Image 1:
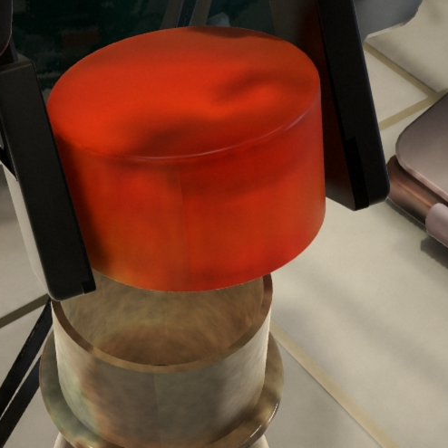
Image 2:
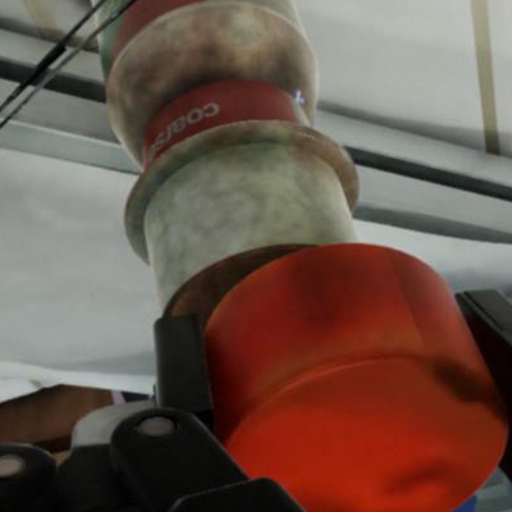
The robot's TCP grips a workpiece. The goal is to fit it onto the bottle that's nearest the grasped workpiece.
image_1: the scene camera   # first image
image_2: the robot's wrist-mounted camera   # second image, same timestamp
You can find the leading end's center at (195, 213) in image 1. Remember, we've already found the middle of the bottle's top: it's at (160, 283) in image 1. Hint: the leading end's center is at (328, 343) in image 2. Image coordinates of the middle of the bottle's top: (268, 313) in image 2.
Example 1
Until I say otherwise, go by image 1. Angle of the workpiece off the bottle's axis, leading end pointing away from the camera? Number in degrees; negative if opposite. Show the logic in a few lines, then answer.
If it were straight, the workpiece would be seen about 44° from end-on
It's seen about 55° from end-on
Its rear end leans 55 - 44 = 11° away from the camera, so its leading end points toward the camera
Final answer: -11
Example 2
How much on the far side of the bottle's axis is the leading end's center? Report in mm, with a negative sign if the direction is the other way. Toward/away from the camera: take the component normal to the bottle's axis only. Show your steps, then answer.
Image 1: leading end at (195, 213), bottle at (160, 283)
Image 2: leading end at (328, 343), bottle at (268, 313)
Let g be the gap along the axis, d the offset away from image 1's camera, and s the offset to the right in image 1
s ≈ 5.8 mm
In image 1 it looks 11.7 mm out along the axis: 0.66 g + 0.76 d - 0.02 s = 11.7
In image 2 it looks 7.1 mm out along the axis: 0.83 g - 0.48 d + 0.29 s = 7.1
Solving: g = 10.3 mm, d = 6.6 mm
Final answer: +6.6
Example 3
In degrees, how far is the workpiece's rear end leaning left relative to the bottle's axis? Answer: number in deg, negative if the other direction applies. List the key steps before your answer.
Leading end at (195, 213)
20 mm back along its center line: (183, 110)
If it were straight, that would be at (198, 123)
The difference has a component of 14.7 px left
At about 6.4 px/mm, that's 14.7 / 6.4 = 2.3 mm
Its rear end leans asin(2.3 / 20) = 7° that way, so its leading end points right
Final answer: +7
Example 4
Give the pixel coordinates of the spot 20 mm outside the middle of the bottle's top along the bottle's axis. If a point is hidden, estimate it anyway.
(160, 200)
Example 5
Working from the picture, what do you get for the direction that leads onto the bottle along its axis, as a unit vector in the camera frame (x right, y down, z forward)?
[0.05, 0.71, 0.70]
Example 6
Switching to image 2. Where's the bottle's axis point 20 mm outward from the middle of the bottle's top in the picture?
(293, 413)
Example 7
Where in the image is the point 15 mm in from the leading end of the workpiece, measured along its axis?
(349, 411)
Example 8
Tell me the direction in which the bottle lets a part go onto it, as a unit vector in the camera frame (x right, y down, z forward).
[-0.14, -0.76, 0.63]
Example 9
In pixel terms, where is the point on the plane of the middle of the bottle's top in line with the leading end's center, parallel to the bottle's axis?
(313, 293)
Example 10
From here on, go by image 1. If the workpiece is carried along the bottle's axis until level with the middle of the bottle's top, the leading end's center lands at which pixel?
(194, 255)
